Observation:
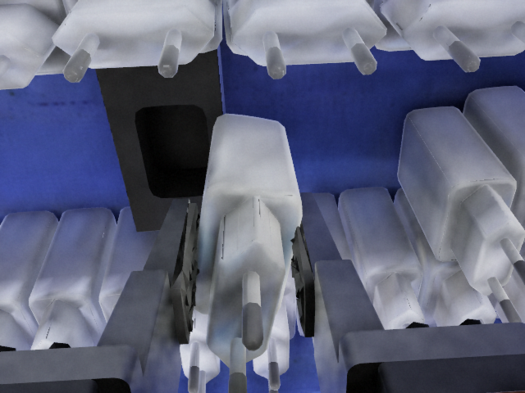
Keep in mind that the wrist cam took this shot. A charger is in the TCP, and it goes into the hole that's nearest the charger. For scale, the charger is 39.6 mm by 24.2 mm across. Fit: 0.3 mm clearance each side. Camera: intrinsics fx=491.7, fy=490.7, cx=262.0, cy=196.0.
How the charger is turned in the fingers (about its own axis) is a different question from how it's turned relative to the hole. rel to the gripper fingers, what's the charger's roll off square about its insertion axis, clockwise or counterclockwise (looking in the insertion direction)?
clockwise
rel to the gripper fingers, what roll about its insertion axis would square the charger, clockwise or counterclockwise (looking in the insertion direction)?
counterclockwise
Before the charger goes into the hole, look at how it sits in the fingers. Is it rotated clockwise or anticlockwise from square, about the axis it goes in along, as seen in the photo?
It's rotated clockwise from square.
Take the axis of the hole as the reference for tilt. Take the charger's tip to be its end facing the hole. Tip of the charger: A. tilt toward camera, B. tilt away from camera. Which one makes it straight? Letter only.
A
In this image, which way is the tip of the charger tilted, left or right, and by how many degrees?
Right, 2.6 degrees
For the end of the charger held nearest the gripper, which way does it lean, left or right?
left
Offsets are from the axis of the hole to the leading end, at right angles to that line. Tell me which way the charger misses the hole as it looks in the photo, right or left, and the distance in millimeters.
Right, 24 millimeters
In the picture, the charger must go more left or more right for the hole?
More left
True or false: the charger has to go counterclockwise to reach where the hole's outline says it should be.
True.
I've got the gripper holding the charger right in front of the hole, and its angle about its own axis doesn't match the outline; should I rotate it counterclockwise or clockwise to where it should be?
Rotate it 12.0° counterclockwise.
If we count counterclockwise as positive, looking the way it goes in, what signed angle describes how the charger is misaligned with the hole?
-12.0°
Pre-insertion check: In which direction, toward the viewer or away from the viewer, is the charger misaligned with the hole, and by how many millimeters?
Toward the viewer, 4 mm
